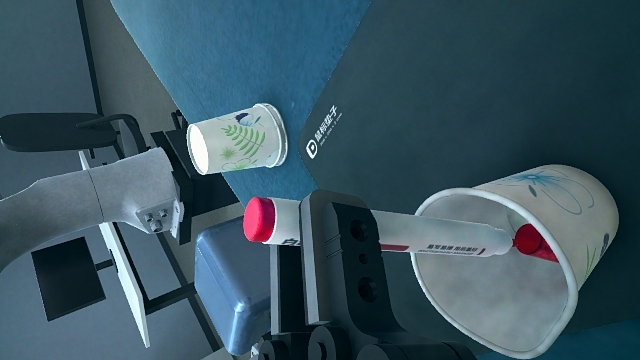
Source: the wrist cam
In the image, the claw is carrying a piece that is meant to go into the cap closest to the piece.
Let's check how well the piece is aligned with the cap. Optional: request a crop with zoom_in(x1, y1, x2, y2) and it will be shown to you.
zoom_in(470, 180, 580, 290)
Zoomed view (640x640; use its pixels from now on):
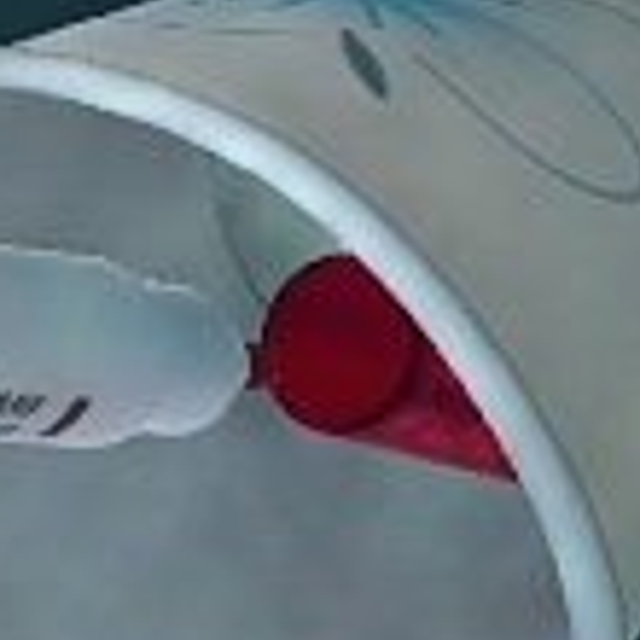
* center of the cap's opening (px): (337, 342)
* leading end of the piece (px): (262, 367)
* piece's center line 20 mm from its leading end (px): (117, 353)
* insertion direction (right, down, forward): [0.91, 0.25, 0.34]
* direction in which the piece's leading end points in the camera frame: [0.84, 0.14, 0.52]
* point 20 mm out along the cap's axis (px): (159, 294)
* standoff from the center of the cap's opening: 7 mm
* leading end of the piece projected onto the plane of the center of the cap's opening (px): (325, 383)

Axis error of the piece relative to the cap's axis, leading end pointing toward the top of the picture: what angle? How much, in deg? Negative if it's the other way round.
+5

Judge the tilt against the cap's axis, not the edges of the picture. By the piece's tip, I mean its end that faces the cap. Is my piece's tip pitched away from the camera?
Yes.

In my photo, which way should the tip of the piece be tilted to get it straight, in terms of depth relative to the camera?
Toward the camera
